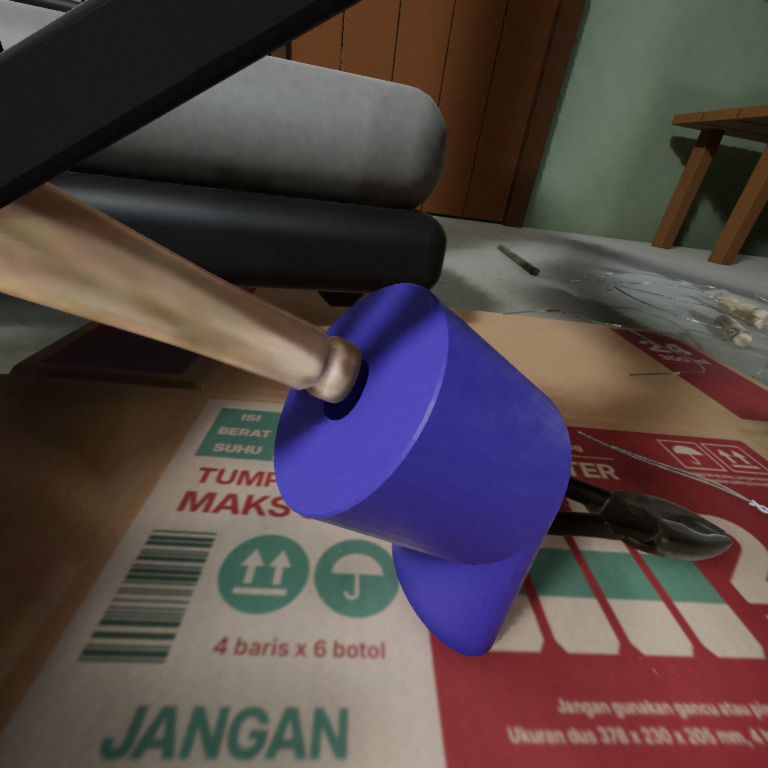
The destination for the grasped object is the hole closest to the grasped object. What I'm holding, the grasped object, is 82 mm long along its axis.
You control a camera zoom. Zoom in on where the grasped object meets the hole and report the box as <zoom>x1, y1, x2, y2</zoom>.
<zoom>40, 120, 470, 550</zoom>
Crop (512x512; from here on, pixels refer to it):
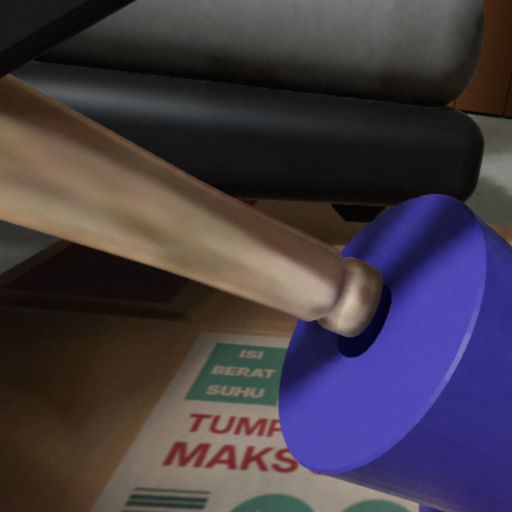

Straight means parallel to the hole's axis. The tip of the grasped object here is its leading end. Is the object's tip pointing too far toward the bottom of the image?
No

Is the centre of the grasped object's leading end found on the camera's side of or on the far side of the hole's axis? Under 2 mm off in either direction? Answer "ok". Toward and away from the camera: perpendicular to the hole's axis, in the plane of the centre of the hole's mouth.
ok

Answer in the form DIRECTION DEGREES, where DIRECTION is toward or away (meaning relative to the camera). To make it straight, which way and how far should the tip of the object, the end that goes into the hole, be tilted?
toward 5

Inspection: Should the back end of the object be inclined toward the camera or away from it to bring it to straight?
The back end should be inclined 5° away from the camera.

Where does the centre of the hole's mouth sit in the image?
(363, 319)

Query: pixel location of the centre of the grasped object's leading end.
(360, 301)

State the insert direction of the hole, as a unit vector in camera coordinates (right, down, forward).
[0.70, 0.44, 0.56]

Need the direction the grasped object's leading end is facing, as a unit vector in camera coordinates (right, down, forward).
[0.71, 0.31, 0.63]

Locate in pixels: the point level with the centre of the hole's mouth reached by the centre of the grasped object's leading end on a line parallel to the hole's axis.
(371, 308)

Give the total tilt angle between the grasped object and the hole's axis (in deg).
8°
